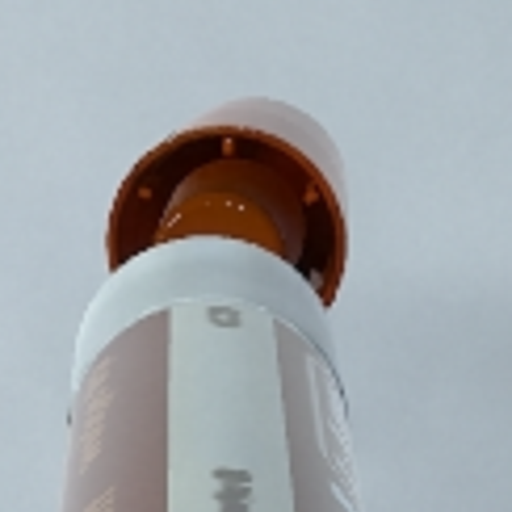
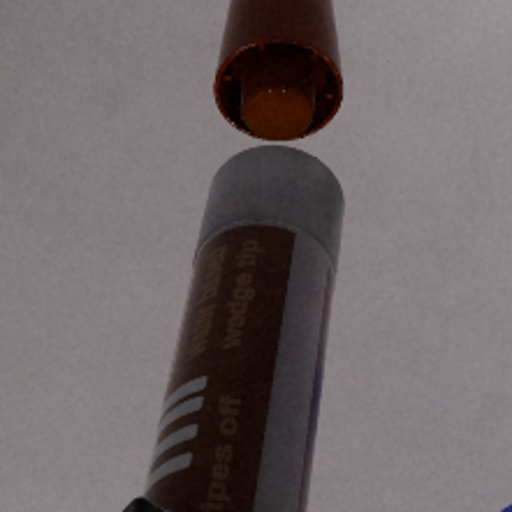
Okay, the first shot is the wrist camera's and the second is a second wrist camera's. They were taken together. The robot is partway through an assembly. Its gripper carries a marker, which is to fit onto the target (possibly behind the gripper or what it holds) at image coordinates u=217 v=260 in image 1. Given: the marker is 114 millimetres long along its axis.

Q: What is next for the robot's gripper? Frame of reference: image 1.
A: Tilt the marker's back end 7.2° to the left, pivoting on its leading end. Shift the marker 2 mm to the left and 2 mm toward the top of the picture. Then slide it straight on.
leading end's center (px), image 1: [205, 363]
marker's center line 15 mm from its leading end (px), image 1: [207, 427]
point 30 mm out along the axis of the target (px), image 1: [163, 360]
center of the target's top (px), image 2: [277, 114]
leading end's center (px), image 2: [276, 200]
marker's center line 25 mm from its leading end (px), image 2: [256, 321]
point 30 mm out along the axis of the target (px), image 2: [273, 261]
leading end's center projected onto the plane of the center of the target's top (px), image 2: [279, 98]
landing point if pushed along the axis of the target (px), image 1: [240, 291]
